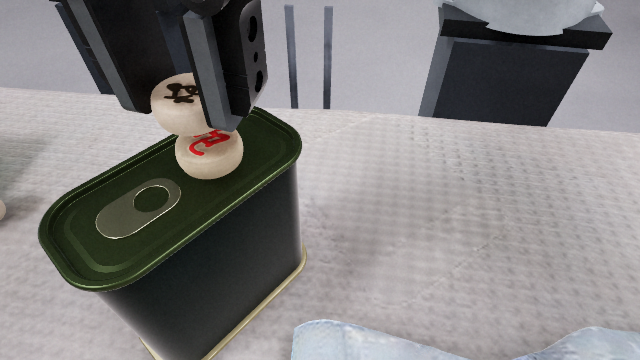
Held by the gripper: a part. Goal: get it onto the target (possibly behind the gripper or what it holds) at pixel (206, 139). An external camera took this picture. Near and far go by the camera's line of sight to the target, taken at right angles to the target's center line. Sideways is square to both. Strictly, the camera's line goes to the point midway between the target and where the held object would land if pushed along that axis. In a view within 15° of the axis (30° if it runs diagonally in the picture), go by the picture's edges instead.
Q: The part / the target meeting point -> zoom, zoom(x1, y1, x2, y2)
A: zoom(140, 70, 260, 190)
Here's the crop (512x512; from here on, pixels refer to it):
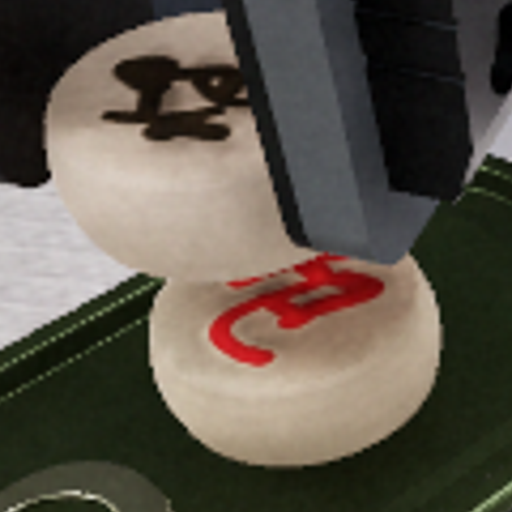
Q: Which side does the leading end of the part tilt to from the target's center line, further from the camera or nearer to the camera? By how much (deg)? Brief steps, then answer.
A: Leading end at (235,195)
10 mm back along its center line: (205,86)
If it were straight, that would be at (201,87)
The difference has a component of 0.0 px nearer to the camera
At about 7.3 px/mm, that's 0.0 / 7.3 = 0.0 mm
Its back end leans asin(0.0 / 10) = 0° that way
=> 0 degrees
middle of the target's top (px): (285,295)
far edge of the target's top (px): (260,217)
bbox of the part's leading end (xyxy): [79, 110, 384, 290]
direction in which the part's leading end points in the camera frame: [-0.03, 0.68, 0.73]
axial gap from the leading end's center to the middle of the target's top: 12.3 mm
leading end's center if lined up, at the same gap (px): (250,179)
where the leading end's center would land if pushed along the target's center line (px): (271,310)
